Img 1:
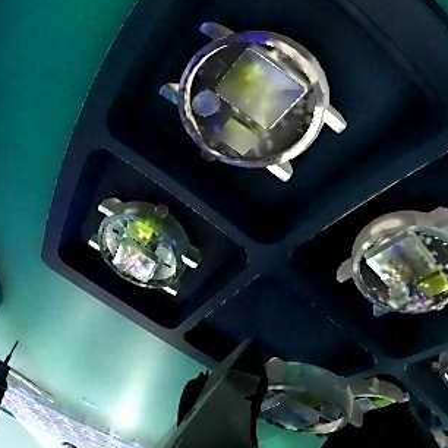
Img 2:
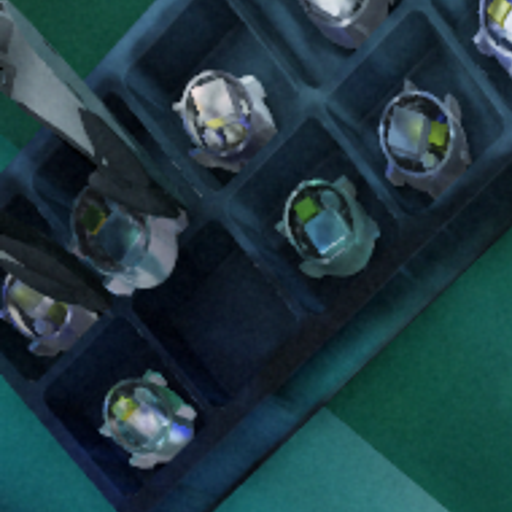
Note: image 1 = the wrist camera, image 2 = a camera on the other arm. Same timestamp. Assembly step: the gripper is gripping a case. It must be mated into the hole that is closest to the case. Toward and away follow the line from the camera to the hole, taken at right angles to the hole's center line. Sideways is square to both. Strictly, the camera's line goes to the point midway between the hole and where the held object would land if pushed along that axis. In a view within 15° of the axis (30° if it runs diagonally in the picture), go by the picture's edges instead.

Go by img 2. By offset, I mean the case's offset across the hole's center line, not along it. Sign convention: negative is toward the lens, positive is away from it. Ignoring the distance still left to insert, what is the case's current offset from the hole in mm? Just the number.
13

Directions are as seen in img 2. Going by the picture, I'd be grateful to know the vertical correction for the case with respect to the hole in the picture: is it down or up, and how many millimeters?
Down, 10 mm
